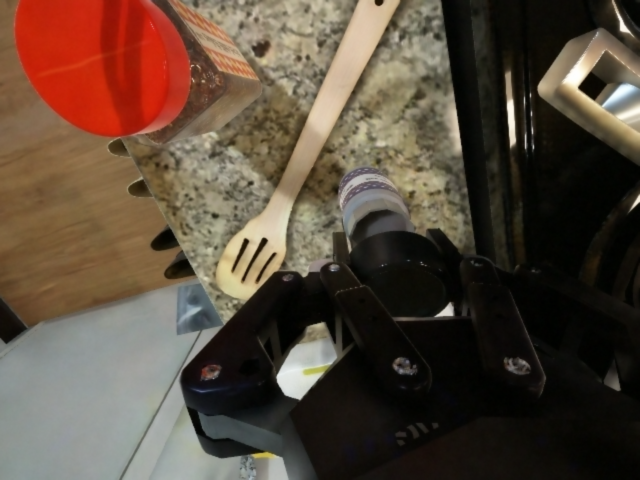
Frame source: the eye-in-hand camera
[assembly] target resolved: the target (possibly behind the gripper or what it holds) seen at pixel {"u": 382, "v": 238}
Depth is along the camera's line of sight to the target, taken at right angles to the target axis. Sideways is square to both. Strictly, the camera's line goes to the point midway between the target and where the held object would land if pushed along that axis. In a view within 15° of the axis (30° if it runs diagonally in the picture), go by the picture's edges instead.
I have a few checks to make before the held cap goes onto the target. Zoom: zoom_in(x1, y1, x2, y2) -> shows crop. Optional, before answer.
zoom_in(280, 100, 480, 300)
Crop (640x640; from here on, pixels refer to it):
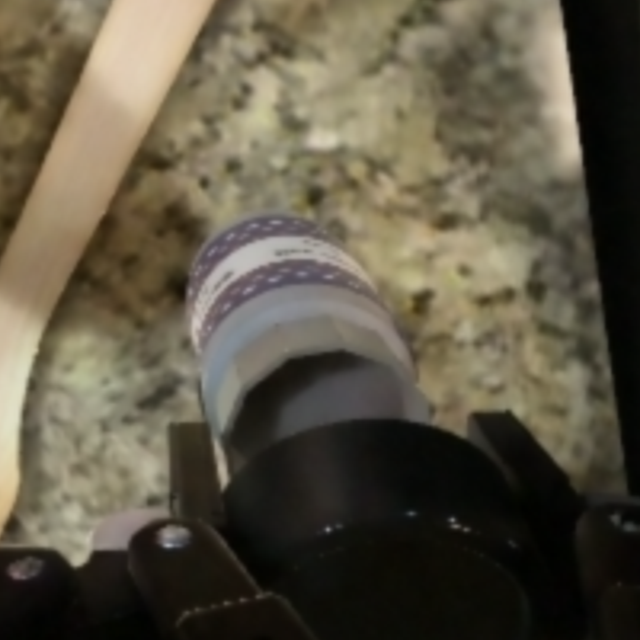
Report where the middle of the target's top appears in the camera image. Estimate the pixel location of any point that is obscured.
(326, 442)
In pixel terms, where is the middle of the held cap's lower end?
(356, 526)
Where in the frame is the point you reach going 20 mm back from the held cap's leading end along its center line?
(382, 630)
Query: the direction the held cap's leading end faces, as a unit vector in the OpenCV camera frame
[0.00, -0.65, 0.76]
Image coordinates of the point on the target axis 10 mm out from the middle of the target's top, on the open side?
(335, 466)
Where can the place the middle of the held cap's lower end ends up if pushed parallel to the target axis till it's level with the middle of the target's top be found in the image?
(320, 431)
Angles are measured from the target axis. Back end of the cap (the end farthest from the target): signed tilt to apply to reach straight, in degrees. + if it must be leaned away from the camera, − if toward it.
-15°
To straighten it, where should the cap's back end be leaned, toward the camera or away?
It should be leaned toward the camera.
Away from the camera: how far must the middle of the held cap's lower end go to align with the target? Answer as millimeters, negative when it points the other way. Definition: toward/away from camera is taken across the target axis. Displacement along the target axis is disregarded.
2.7
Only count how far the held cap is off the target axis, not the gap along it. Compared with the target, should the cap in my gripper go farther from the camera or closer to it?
It should go farther from the camera.
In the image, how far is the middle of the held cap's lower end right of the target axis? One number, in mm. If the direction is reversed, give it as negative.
-0.3
